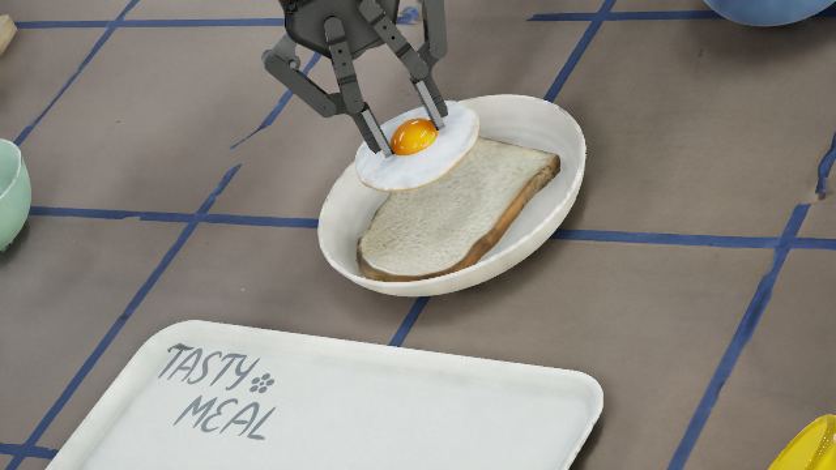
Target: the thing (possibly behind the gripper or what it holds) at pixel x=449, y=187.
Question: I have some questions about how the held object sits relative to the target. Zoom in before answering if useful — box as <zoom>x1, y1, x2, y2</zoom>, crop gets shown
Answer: <zoom>230, 0, 680, 450</zoom>
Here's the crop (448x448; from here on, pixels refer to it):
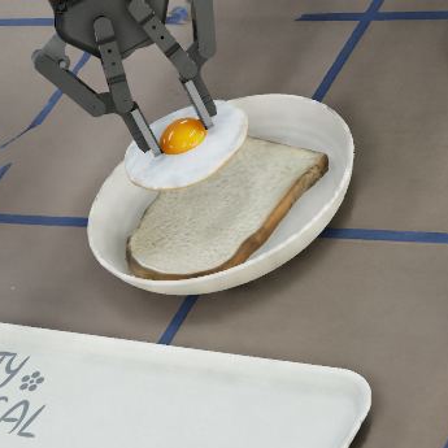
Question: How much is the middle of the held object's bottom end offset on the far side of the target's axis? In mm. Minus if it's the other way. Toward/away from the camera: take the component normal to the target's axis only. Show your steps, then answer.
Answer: Lower end at [189, 148], target at [218, 186]
Gap along the axis ≈ 33.4 mm
Pushed straight in, it lands at [206, 184]
Its miss has a component of 6.7 px farther from the camera
Scale that way ≈ 0.81 px/mm
Offset = 6.7 / 0.81 = 8.3 mm
Answer: 8.3
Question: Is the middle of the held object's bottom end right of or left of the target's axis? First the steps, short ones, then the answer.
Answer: Lower end at [189, 148], target at [218, 186]
Gap along the axis ≈ 33.4 mm
Pushed straight in, it lands at [206, 184]
Its miss has a component of 10.2 px left
Scale that way ≈ 1.43 px/mm
Offset = 10.2 / 1.43 = 7.1 mm
Answer: left
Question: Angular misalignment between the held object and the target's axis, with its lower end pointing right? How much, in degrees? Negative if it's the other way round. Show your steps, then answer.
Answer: Lower end at [189, 148]
10 mm back along its center line: [183, 137]
If it were straight, that would be at [183, 137]
The difference has a component of 0.2 px left
At about 1.45 px/mm, that's 0.2 / 1.45 = 0.1 mm
Its upper end leans asin(0.1 / 10) = 1° that way, so its lower end points right
Answer: 1
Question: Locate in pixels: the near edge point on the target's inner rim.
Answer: [253, 260]
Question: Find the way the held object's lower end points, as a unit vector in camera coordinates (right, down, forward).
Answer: [0.37, 0.74, 0.56]
